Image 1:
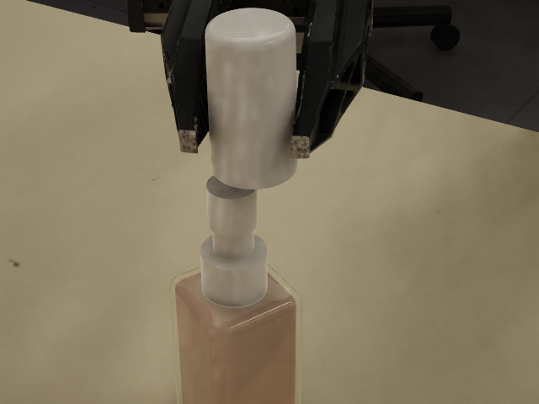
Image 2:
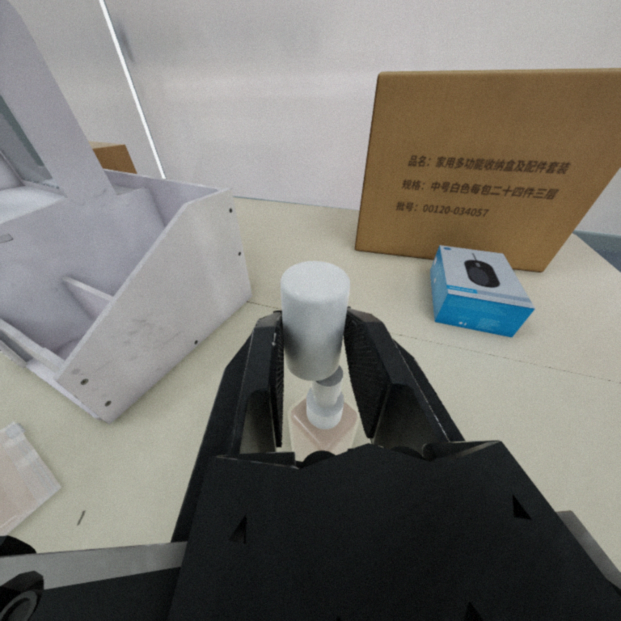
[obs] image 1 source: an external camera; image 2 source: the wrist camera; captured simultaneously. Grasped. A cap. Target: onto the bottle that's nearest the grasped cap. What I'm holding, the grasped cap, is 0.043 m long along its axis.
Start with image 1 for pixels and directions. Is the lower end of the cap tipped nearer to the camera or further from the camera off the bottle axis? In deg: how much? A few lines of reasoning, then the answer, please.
If it were straight, the cap would be seen about 57° from end-on
It's seen about 58° from end-on
Its tail end leans 58 - 57 = 1° further from the camera, so its lower end points nearer to the camera
So: nearer, 1 degree
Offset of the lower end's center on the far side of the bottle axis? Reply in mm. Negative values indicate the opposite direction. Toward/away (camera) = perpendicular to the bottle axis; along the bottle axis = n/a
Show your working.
Image 1: lower end at (254, 165), bottle at (231, 182)
Image 2: lower end at (312, 357), bottle at (327, 371)
Let g be the gap along the axis, d the offset away from image 1's camera, and s the offset to the right in image 1
s ≈ 6.4 mm
In image 1 it looks 4.3 mm out along the axis: 0.83 g + 0.55 d - 0.01 s = 4.3
In image 2 it looks 5.1 mm out along the axis: 0.57 g - 0.77 d - 0.29 s = 5.1
Solving: g = 7.5 mm, d = -3.4 mm
So: -3.4
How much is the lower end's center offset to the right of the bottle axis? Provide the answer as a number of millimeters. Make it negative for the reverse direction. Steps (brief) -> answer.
Lower end at (254, 165), bottle at (231, 182)
Gap along the axis ≈ 7.5 mm
Pushed straight on, it lands at (254, 188)
Its miss has a component of 23.0 px to the right
Scale that way ≈ 3.58 px/mm
Offset = 23.0 / 3.58 = 6.4 mm
So: 6.4
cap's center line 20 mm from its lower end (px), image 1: (252, 102)
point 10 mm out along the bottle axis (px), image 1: (230, 151)
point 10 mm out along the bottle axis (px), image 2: (328, 357)
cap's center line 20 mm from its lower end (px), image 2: (313, 325)
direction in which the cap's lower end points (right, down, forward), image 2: [-0.02, 0.75, 0.66]
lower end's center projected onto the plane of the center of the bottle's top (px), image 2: (312, 367)
